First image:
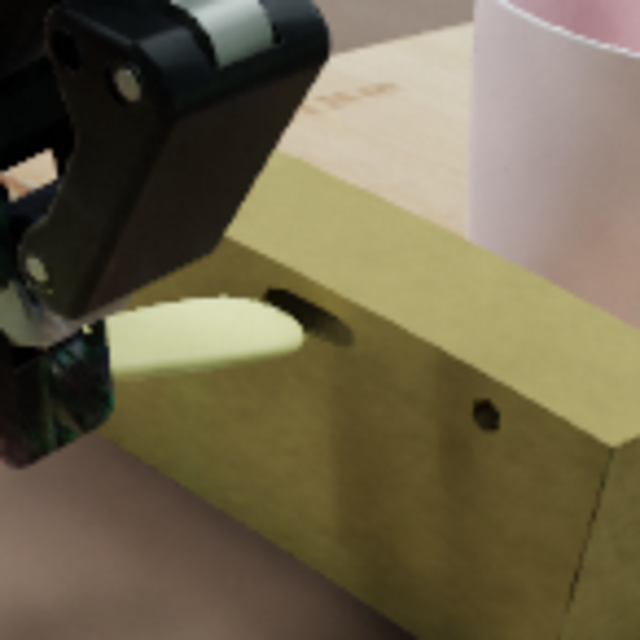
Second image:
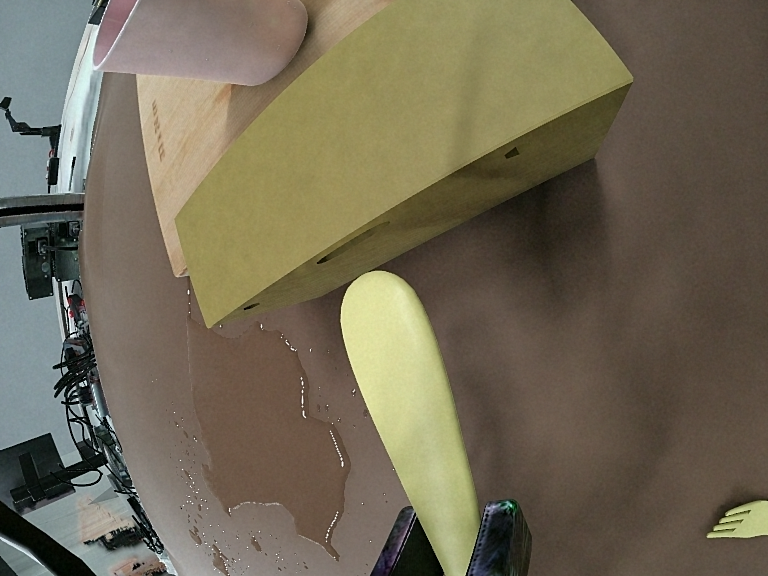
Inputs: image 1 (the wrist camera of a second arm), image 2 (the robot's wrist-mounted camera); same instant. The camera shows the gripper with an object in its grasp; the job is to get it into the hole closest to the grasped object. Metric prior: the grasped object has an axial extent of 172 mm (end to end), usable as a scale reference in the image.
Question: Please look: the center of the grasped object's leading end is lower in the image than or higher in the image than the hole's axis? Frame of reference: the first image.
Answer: Higher
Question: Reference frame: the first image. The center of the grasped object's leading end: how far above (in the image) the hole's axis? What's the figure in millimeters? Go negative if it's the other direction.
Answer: 1
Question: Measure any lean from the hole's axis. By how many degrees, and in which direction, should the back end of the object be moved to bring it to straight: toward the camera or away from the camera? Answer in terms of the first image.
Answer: 6°, away from the camera
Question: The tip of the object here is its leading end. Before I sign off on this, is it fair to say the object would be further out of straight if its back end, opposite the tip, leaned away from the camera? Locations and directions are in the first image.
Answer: No
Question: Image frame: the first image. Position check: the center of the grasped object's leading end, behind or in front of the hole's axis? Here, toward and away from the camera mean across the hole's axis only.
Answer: In front
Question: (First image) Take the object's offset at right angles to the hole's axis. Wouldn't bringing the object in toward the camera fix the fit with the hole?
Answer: No
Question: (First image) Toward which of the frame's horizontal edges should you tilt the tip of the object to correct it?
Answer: Toward the top edge
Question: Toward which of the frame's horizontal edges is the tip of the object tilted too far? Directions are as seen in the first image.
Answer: Toward the bottom edge
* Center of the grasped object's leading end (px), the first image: (285, 320)
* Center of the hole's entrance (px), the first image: (308, 316)
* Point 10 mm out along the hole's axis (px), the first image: (273, 329)
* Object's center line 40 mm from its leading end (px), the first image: (137, 344)
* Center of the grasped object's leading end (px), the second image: (364, 274)
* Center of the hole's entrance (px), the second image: (351, 244)
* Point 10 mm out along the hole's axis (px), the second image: (367, 281)
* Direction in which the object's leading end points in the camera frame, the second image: [-0.31, -0.93, 0.20]
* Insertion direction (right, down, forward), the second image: [-0.40, -0.91, 0.06]
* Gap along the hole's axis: 9 mm
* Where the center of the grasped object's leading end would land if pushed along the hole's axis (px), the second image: (350, 241)
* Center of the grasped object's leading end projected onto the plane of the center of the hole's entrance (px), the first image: (315, 309)
